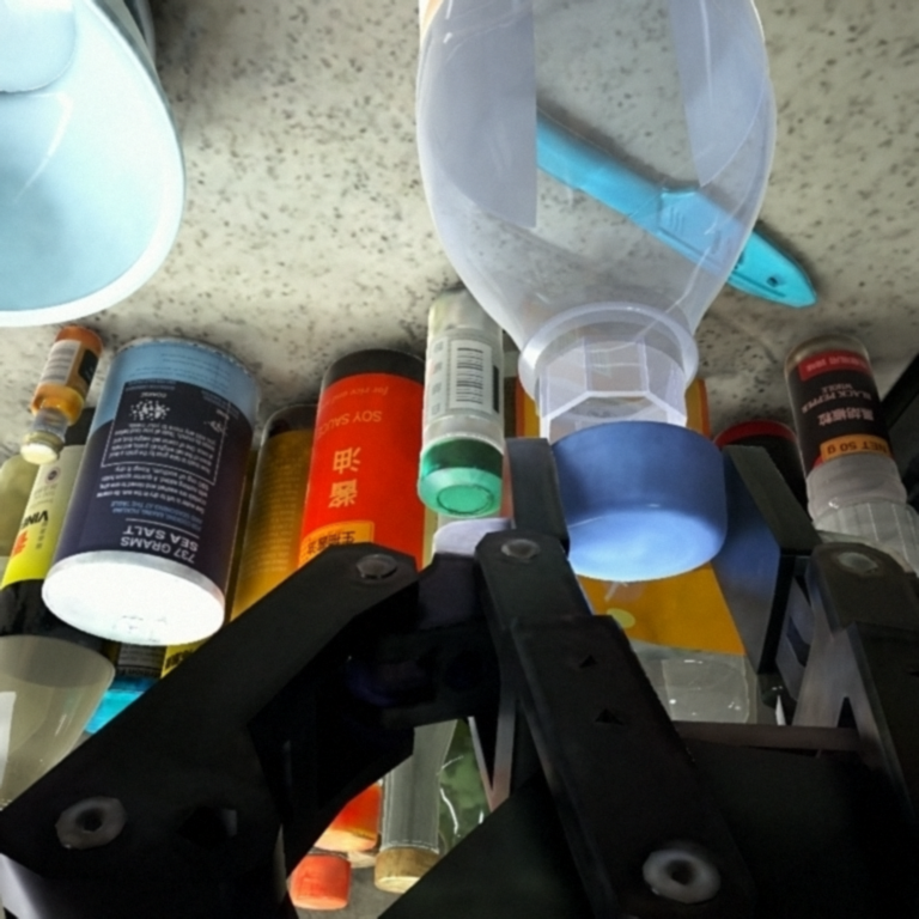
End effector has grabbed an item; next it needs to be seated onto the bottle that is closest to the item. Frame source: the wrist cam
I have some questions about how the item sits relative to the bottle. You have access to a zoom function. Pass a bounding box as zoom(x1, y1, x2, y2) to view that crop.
zoom(440, 310, 780, 650)
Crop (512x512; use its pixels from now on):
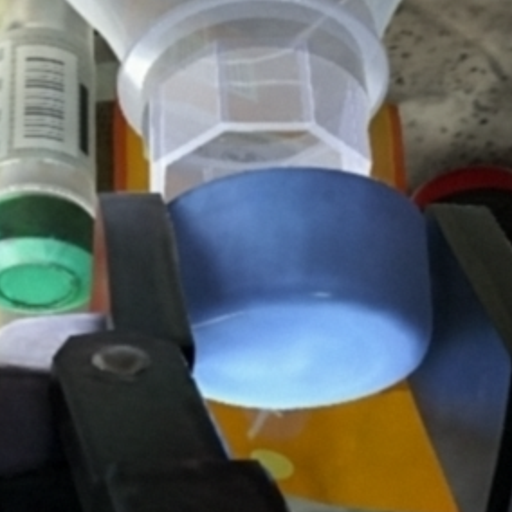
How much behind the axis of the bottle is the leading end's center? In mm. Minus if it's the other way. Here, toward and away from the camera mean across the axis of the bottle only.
+1.9
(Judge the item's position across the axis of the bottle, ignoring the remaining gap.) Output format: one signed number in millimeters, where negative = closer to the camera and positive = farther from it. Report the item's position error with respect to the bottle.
1.9
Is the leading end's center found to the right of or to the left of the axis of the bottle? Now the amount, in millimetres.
2.4 mm right
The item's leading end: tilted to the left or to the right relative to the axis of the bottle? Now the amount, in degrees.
0.9 degrees right
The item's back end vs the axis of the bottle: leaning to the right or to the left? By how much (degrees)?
0.9 degrees left
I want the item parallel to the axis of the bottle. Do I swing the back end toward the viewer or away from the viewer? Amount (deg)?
5.4 degrees toward
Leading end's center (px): (283, 238)
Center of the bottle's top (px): (258, 190)
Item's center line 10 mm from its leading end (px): (288, 316)
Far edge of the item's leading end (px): (287, 301)
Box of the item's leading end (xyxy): [145, 165, 425, 301]
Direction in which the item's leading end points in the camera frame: [0.03, -0.87, 0.50]
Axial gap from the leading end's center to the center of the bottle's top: 5.8 mm
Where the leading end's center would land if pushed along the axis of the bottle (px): (279, 198)
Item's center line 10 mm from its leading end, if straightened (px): (289, 312)
